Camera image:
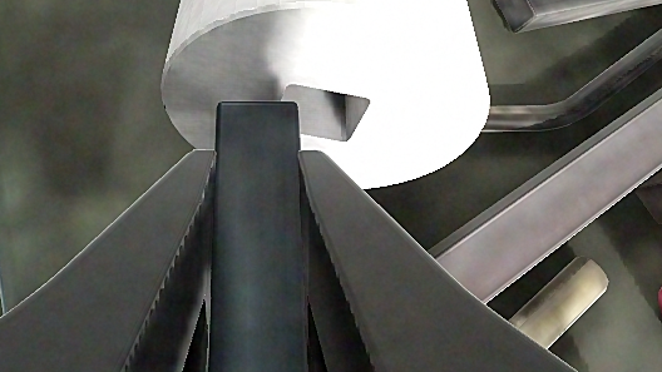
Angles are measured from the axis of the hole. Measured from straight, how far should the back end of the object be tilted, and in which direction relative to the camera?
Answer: 13°, toward the camera
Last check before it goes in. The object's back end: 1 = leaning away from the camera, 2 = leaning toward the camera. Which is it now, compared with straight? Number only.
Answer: 1
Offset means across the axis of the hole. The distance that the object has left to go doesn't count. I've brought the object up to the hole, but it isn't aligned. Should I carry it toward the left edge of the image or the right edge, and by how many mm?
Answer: The right edge, 8.0 mm
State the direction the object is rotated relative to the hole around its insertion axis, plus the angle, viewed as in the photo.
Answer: counterclockwise, 10°
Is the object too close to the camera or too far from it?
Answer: Too close
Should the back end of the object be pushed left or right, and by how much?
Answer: Left, 5°
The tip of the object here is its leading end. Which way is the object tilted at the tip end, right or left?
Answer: Left
